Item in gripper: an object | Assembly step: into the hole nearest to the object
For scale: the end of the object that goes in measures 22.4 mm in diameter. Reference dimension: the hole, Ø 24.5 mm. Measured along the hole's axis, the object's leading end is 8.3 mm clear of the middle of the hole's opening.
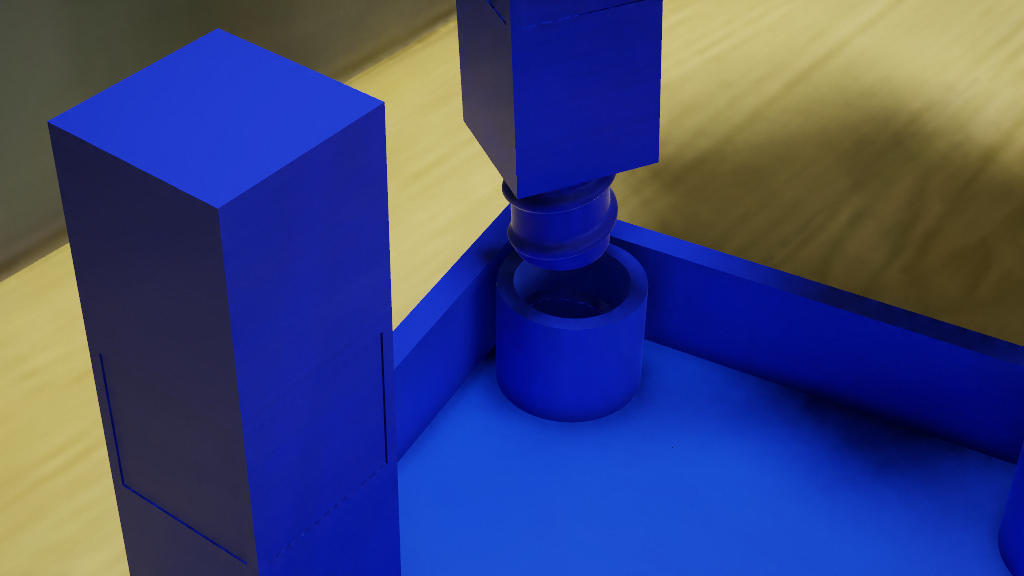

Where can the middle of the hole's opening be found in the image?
(572, 281)
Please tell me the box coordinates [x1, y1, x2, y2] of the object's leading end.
[510, 212, 609, 272]
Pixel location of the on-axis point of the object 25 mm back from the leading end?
(558, 140)
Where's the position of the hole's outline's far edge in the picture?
(573, 245)
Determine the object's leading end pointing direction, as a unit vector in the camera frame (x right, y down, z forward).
[0.03, 0.77, 0.63]
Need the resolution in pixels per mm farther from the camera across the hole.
3.0
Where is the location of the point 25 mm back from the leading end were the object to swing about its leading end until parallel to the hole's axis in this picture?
(564, 139)
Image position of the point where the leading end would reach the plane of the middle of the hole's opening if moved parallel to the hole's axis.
(558, 272)
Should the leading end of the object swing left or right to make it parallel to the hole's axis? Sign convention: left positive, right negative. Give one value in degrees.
3
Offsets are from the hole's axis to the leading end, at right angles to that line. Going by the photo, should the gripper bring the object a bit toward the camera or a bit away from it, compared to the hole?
A bit toward the camera, 2.6 mm.
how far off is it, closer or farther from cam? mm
farther, 2.6 mm
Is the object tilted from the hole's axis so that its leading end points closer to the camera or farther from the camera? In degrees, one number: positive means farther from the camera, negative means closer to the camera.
1
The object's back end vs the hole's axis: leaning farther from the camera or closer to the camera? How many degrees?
1° closer
